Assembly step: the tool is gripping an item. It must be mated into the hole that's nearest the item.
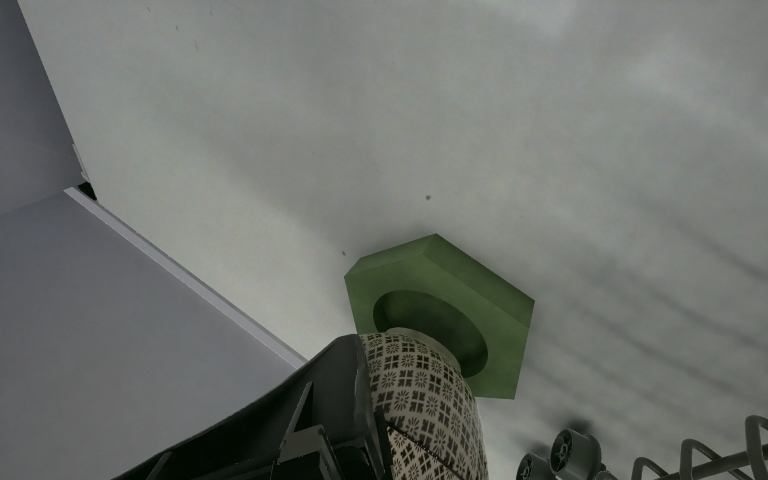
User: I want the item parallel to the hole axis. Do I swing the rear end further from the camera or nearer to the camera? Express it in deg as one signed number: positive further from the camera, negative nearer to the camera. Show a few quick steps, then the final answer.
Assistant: Leading end at [420, 353]
30 mm back along its center line: [400, 396]
If it were straight, that would be at [401, 394]
The difference has a component of 2.6 px further from the camera
At about 0.77 px/mm, that's 2.6 / 0.77 = 3.4 mm
Its rear end leans asin(3.4 / 30) = 7° that way, so its leading end points nearer to the camera
Final answer: -7
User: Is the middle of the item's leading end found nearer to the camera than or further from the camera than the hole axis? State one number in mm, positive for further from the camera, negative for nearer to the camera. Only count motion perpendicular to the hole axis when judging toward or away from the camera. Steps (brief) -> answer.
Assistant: Leading end at [420, 353], hole at [425, 336]
Gap along the axis ≈ 6.2 mm
Pushed straight in, it lands at [424, 346]
Its miss has a component of 9.2 px further from the camera
Scale that way ≈ 0.88 px/mm
Offset = 9.2 / 0.88 = 10.5 mm
Final answer: +10.5
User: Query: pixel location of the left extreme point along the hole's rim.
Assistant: [373, 307]
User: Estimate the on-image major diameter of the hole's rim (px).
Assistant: 126 px
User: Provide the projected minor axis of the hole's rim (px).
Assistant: 71 px
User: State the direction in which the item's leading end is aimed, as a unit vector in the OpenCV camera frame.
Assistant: [0.47, -0.62, 0.63]
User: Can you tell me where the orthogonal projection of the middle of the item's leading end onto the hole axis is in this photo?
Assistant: [422, 344]
